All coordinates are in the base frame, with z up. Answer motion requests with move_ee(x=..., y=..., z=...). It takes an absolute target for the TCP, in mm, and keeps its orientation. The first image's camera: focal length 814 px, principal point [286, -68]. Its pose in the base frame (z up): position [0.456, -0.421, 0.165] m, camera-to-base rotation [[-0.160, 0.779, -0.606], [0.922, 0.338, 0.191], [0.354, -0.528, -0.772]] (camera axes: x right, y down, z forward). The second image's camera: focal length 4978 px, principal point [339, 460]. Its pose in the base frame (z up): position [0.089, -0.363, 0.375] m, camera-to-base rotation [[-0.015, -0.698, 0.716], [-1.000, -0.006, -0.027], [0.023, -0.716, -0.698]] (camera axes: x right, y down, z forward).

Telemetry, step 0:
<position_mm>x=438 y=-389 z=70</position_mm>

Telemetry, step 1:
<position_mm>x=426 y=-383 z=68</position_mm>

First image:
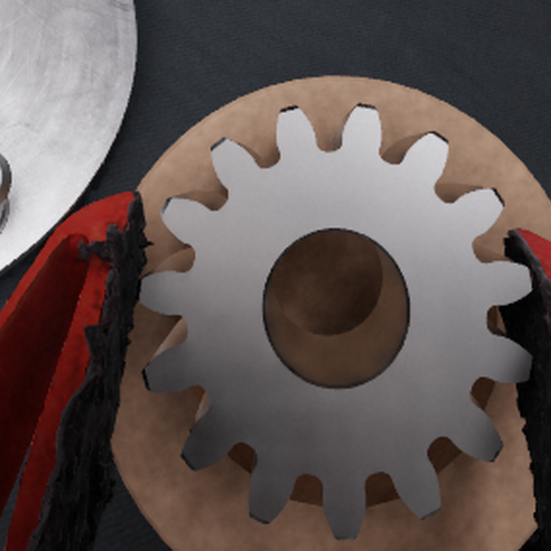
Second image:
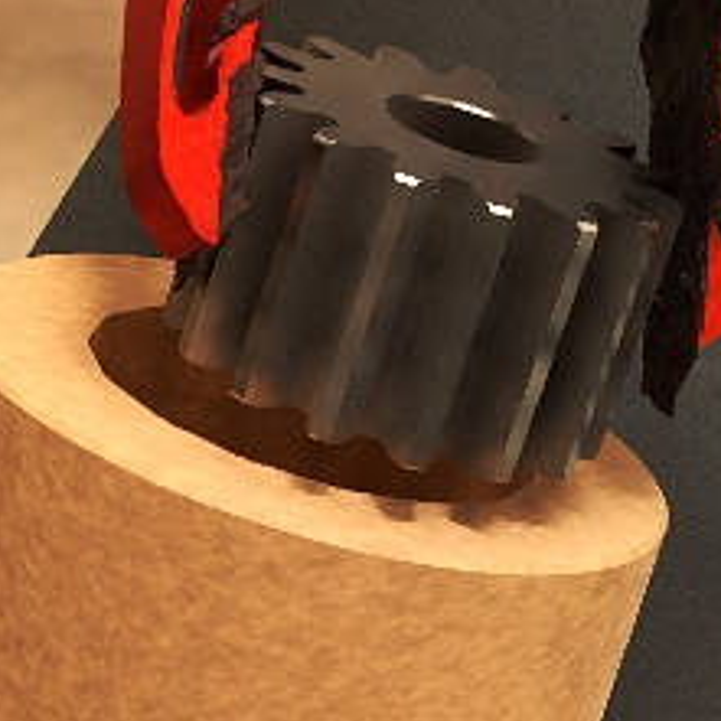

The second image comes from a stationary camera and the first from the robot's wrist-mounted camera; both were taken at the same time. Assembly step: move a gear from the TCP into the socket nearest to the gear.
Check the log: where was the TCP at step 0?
x=438 y=-389 z=70
